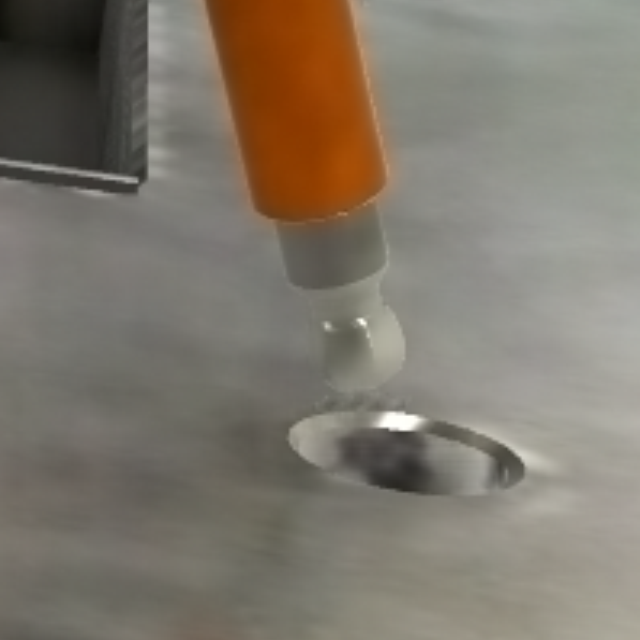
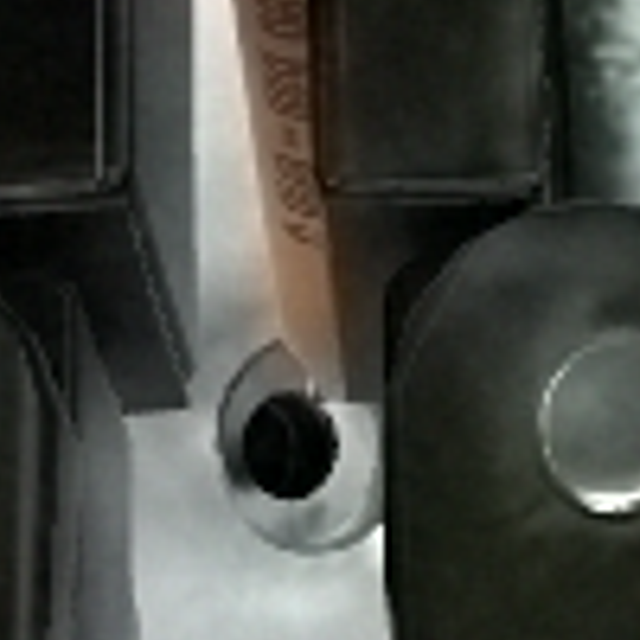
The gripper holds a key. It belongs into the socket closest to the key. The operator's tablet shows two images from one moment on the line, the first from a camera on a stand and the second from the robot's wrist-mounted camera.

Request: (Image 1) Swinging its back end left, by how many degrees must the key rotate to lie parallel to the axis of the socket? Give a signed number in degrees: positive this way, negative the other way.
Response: -20
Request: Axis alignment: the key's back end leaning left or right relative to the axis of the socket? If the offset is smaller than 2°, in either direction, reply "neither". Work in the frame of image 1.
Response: Left
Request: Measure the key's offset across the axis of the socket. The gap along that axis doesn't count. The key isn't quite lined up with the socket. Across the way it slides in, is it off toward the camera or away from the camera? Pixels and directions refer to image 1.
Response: away
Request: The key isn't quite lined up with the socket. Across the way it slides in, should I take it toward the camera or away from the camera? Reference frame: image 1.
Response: toward
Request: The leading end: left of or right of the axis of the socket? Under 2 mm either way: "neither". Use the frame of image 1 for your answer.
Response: Left
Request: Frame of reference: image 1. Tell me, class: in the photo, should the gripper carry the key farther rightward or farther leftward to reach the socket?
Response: It should carry it farther rightward.
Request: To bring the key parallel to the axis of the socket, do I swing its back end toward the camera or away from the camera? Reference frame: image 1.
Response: Away
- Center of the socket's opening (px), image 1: (406, 453)
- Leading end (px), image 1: (362, 377)
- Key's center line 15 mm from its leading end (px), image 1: (306, 132)
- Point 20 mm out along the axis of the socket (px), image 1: (461, 107)
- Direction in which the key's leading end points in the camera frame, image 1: [0.20, 0.88, 0.44]
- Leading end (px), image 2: (345, 369)
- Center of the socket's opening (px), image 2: (313, 441)
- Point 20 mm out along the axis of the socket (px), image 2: (393, 429)
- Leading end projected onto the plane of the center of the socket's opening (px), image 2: (334, 372)
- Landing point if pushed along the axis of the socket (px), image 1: (355, 427)
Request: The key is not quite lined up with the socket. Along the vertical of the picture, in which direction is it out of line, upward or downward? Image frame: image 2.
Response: Upward
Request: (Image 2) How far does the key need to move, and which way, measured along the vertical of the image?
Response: 4.1 mm toward the bottom
